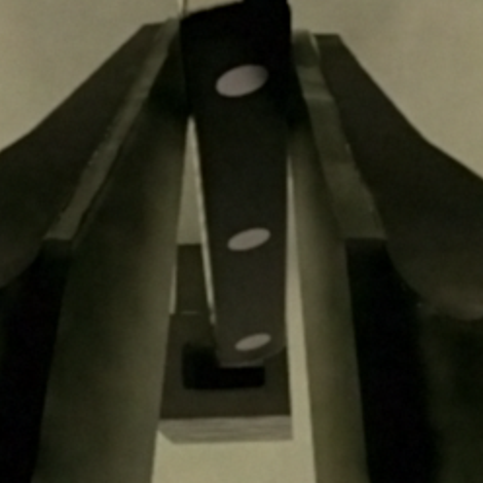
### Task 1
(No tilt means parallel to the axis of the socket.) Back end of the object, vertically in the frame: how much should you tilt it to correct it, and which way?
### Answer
9.7°, down

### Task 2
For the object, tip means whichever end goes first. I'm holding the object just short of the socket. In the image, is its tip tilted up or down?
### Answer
Down

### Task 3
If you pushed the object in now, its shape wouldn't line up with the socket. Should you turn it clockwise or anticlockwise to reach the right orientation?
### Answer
Turn it clockwise.

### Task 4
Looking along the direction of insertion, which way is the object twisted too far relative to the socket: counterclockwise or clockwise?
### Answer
counterclockwise

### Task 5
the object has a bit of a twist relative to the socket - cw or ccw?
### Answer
ccw

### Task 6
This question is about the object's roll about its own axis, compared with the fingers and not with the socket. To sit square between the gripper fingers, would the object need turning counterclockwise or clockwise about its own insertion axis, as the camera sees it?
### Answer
Clockwise

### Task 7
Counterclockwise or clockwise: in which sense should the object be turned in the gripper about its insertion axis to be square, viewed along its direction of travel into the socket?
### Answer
Clockwise

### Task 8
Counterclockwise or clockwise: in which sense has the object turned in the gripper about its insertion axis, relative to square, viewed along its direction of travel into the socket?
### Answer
Counterclockwise

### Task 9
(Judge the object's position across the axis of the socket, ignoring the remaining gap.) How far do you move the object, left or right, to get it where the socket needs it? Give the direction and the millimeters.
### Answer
6 mm left
